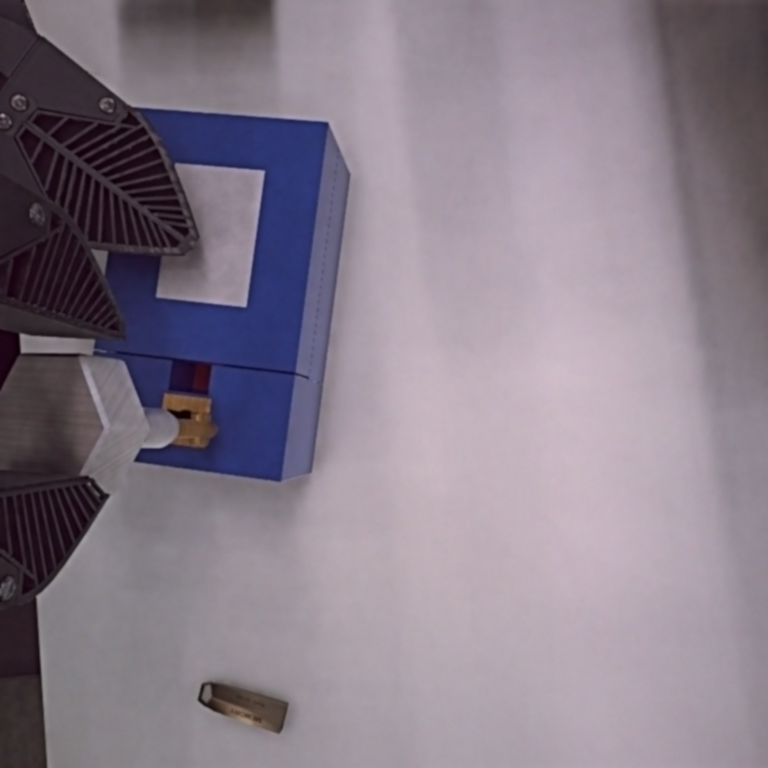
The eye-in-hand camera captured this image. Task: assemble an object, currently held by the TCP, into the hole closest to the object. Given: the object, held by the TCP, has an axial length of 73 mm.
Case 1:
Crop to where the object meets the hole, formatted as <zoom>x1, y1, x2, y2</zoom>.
<zoom>120, 340, 310, 530</zoom>
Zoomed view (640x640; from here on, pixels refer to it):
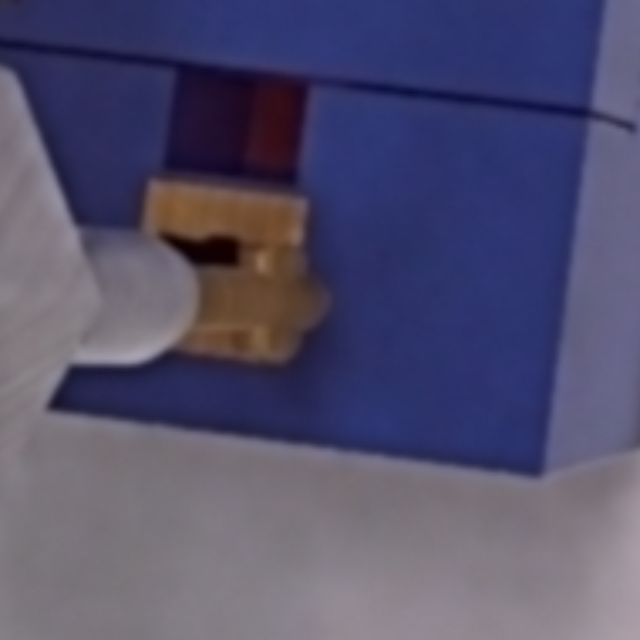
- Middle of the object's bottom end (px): (318, 301)
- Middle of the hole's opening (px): (215, 271)
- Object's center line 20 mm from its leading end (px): (194, 298)
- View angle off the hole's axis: 22 deg
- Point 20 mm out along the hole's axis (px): (135, 268)
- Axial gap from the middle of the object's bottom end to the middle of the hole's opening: 0.7 cm
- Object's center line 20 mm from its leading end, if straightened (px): (244, 301)
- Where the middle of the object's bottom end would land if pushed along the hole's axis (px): (342, 301)
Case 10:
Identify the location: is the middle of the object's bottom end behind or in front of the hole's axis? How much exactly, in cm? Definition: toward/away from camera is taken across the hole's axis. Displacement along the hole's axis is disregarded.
1.4 cm in front
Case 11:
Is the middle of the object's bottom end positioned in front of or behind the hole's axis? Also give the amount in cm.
1.4 cm in front
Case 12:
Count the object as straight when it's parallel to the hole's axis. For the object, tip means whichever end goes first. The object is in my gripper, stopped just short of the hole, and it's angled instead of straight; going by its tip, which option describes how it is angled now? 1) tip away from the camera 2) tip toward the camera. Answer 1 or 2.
2
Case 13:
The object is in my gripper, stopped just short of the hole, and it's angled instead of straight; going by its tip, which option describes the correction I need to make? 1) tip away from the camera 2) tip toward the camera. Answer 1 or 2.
1
